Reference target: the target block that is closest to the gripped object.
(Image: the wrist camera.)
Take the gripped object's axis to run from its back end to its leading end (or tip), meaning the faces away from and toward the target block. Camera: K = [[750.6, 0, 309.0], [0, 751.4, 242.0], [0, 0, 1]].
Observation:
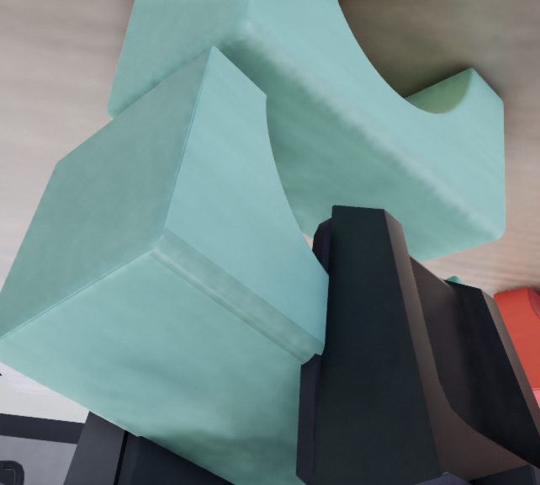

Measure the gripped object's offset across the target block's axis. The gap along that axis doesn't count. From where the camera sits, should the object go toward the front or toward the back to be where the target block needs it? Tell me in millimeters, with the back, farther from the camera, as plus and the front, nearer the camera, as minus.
+2 mm
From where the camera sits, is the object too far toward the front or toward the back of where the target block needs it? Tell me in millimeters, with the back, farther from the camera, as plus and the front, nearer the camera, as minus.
-2 mm
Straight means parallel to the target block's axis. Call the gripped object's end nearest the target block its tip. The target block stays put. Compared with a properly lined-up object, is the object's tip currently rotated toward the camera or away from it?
The tip is rotated 15° away from the camera.
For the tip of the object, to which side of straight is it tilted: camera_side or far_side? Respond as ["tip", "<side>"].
["tip", "far_side"]
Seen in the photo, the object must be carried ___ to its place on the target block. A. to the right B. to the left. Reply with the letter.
A
